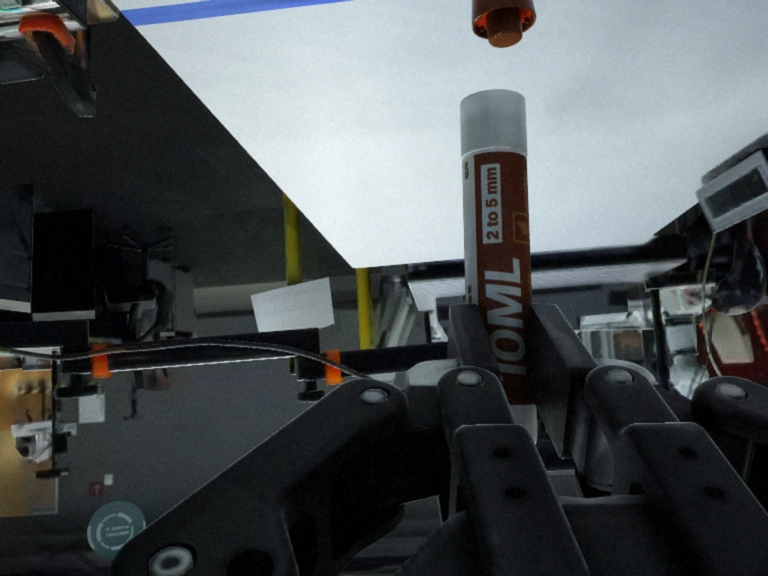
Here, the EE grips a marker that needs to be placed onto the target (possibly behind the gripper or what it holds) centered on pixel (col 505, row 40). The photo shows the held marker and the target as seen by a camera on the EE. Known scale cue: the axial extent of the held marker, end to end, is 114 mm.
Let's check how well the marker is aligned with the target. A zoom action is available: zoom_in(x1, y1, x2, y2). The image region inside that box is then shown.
zoom_in(280, 0, 550, 270)
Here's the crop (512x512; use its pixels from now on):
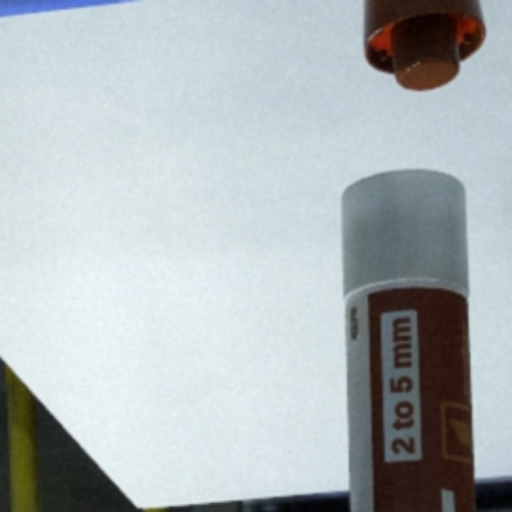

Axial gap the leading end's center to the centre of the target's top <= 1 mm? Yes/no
No

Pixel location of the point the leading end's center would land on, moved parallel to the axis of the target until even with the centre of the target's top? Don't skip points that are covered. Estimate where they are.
(387, 41)

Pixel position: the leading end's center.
(402, 194)

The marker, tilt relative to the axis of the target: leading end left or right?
Right

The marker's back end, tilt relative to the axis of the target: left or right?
Left

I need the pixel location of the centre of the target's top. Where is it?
(427, 77)

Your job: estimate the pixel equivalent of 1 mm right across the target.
6.6

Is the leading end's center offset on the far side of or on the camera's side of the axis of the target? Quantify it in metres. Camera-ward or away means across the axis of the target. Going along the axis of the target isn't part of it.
0.0128 m to the camera's side

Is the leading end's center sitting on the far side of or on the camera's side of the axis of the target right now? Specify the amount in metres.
0.0128 m to the camera's side

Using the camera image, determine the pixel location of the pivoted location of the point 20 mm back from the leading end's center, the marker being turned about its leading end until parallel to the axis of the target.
(416, 327)

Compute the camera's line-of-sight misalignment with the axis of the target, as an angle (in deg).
63

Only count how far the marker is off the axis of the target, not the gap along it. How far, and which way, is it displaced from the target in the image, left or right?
5.4 mm left

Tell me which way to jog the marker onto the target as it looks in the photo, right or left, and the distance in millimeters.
Right, 5.4 millimeters

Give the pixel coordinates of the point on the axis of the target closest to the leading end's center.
(443, 221)

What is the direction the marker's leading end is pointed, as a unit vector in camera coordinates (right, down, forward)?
[-0.01, -0.99, 0.13]
